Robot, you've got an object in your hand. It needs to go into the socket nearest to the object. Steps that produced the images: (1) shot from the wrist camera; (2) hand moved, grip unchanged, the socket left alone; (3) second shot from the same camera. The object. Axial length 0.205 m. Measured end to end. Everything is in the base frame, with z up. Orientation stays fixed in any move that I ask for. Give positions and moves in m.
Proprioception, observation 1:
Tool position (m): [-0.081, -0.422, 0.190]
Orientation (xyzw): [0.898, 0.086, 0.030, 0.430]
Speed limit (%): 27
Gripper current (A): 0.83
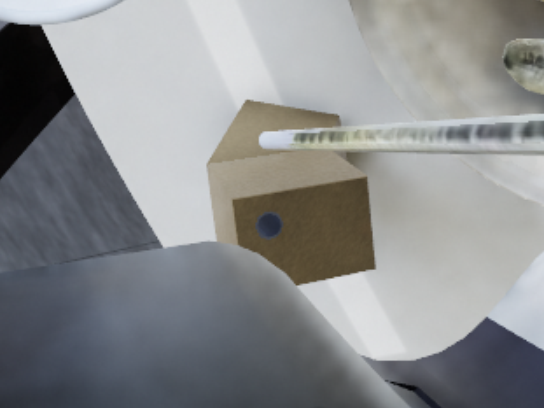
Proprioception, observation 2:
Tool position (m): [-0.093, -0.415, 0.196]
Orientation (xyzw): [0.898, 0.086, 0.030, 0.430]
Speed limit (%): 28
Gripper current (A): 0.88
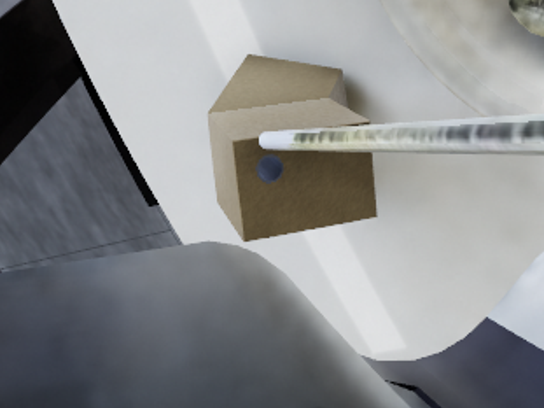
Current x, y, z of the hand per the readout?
[-0.093, -0.415, 0.196]

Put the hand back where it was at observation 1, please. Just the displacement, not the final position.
[0.012, -0.007, -0.006]

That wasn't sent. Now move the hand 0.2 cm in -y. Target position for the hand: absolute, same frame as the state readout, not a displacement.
[-0.093, -0.417, 0.196]
